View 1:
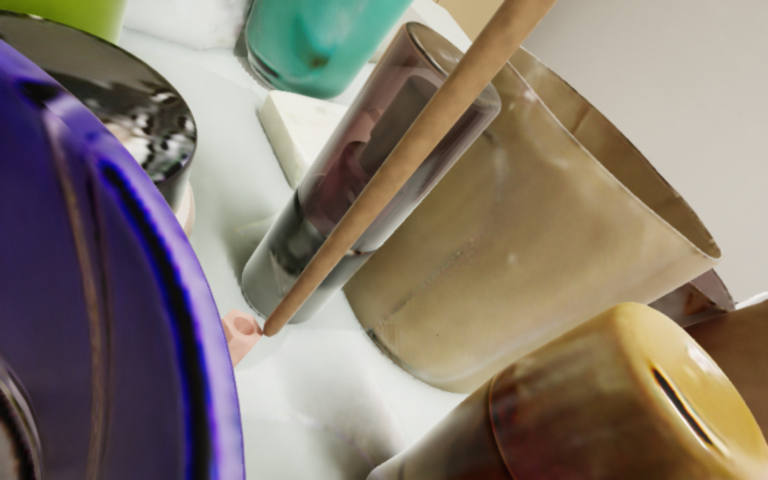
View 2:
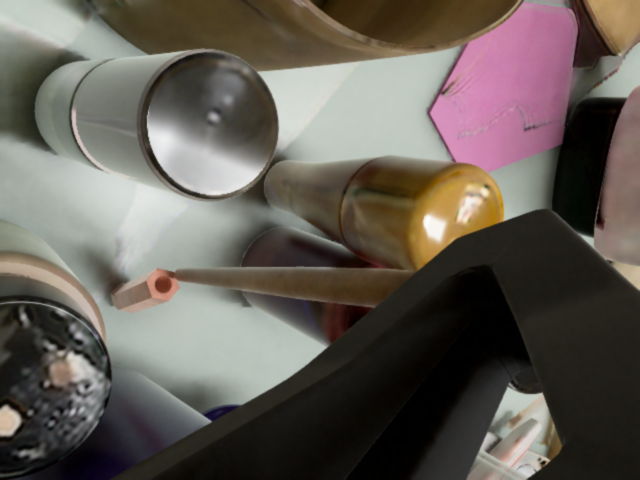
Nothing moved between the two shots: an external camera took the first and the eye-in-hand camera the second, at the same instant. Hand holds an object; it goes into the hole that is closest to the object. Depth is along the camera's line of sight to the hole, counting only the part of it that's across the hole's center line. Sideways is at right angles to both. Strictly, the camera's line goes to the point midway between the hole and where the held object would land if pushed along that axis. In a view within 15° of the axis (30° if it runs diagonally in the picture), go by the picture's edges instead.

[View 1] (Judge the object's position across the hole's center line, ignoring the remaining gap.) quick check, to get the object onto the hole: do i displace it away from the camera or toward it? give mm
toward the camera, 1.5 mm
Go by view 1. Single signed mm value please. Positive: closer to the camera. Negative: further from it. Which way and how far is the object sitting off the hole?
-1.5
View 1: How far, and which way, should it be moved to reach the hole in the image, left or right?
5.0 mm left
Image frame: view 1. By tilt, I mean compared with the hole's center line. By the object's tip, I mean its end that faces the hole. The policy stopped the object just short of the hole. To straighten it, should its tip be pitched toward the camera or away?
Its tip should be pitched toward the camera.
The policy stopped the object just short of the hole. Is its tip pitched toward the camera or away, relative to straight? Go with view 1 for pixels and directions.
Its tip is pitched away from the camera.
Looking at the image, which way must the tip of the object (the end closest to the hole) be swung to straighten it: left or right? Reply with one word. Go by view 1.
left
